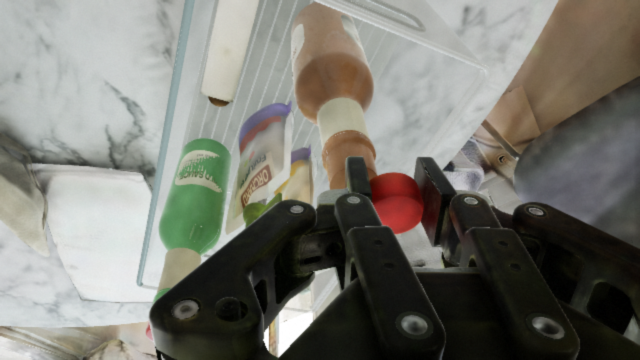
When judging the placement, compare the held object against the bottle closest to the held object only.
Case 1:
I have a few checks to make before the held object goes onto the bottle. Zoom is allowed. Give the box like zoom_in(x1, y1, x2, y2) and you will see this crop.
zoom_in(300, 70, 490, 260)
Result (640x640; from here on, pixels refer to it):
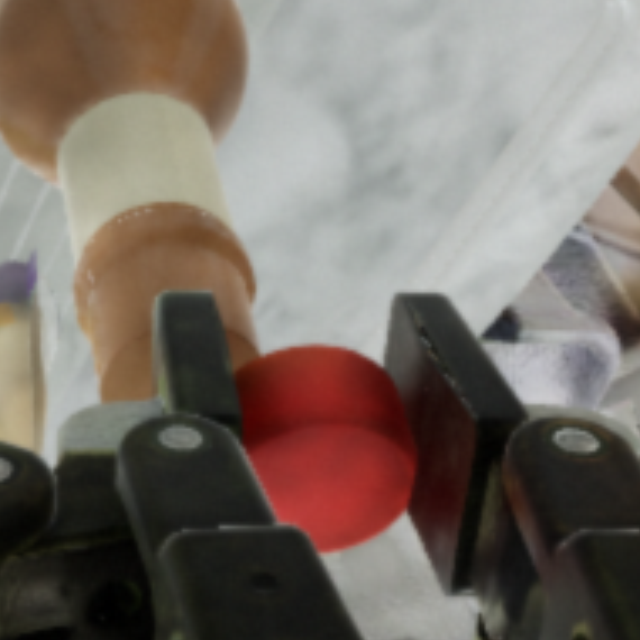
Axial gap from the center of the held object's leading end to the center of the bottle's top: 11.7 mm
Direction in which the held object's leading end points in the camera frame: [0.01, -0.68, 0.73]
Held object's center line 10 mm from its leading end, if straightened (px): (317, 476)
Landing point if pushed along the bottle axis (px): (284, 356)
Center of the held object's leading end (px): (301, 418)
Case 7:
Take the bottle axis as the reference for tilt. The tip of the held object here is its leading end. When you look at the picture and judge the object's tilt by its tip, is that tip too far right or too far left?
The tip is too far right.
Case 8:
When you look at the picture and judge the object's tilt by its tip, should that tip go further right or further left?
The tip should go further left.
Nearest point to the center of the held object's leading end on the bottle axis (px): (193, 449)
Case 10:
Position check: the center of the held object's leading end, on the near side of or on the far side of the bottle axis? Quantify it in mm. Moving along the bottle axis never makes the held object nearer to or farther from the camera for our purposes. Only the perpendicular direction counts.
Near side, 1.4 mm
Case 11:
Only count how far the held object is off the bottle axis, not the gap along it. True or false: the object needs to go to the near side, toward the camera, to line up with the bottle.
False
